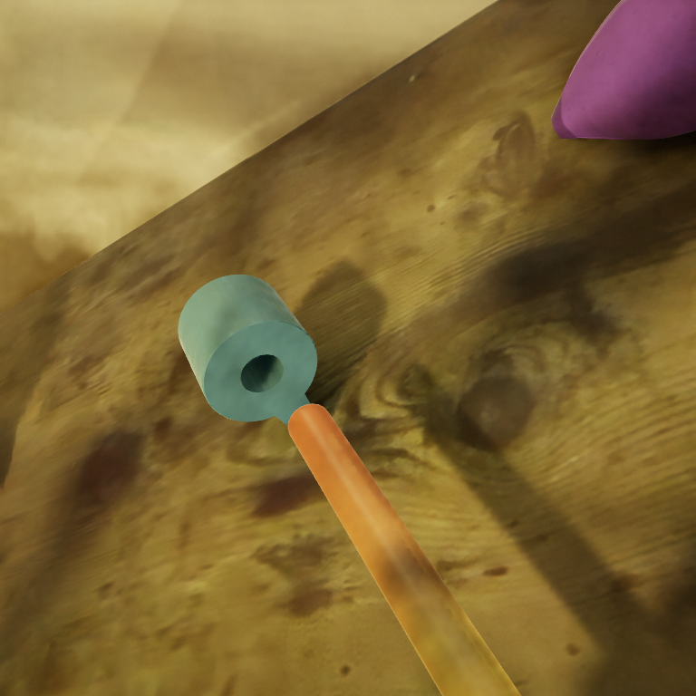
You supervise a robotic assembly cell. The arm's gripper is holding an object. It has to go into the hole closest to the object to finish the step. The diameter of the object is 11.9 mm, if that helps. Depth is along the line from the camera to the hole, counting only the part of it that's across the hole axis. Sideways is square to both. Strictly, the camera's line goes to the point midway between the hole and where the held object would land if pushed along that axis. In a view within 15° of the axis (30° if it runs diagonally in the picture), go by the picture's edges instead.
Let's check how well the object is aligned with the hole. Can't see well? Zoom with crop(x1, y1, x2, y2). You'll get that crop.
crop(140, 300, 420, 580)
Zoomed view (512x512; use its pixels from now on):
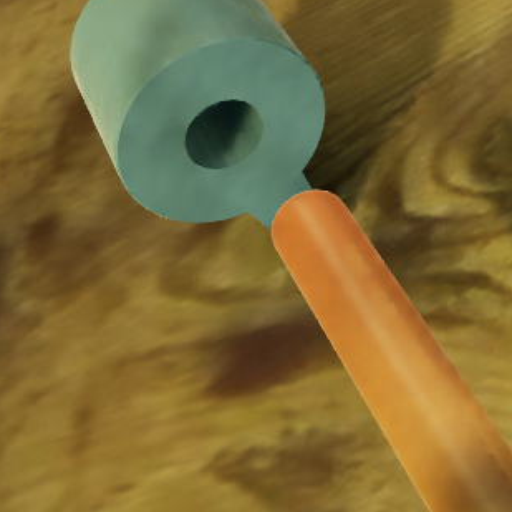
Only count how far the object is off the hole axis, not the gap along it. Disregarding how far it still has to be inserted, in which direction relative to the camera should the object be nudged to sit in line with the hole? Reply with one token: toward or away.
away
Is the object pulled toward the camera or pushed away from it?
pulled
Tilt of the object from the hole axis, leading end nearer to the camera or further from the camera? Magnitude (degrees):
0.7° nearer
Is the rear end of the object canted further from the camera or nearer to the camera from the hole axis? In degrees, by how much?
0.7° further
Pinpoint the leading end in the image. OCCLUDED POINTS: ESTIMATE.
x=303, y=214
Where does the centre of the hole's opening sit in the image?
x=224, y=134
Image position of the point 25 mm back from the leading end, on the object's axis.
x=373, y=325
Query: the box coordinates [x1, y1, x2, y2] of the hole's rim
[184, 100, 263, 168]
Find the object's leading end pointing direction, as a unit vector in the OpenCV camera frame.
[-0.42, -0.52, 0.74]
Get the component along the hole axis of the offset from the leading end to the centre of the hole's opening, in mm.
32.4
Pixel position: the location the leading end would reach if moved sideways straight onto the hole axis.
x=293, y=250
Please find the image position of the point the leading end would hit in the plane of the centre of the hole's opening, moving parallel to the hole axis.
x=231, y=101
